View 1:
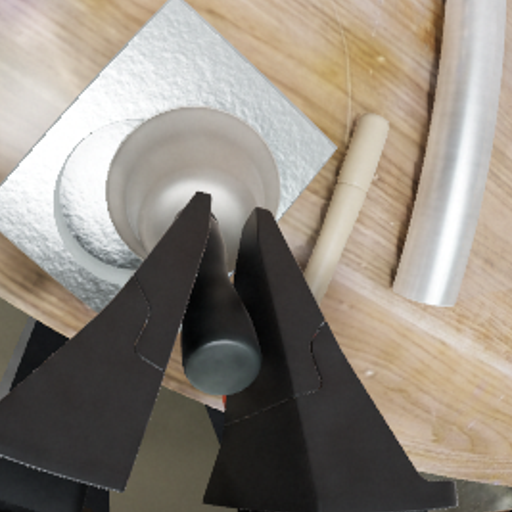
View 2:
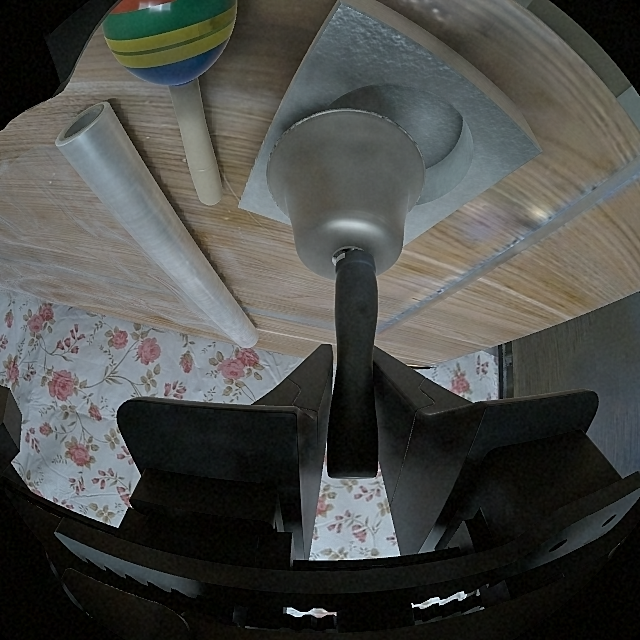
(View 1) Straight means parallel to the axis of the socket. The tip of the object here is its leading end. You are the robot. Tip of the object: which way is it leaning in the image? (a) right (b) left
a

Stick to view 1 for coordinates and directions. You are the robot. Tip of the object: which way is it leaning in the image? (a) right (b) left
a

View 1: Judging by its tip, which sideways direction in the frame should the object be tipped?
Left

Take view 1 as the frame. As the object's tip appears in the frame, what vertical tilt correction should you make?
Tip tilted down

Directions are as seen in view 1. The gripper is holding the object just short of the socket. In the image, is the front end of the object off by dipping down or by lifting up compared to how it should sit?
up

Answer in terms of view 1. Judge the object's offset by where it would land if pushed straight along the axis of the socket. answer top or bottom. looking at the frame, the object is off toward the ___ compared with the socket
top

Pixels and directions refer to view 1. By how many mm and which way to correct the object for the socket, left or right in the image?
23 mm left

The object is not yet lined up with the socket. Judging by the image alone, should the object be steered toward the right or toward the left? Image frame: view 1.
Toward the left
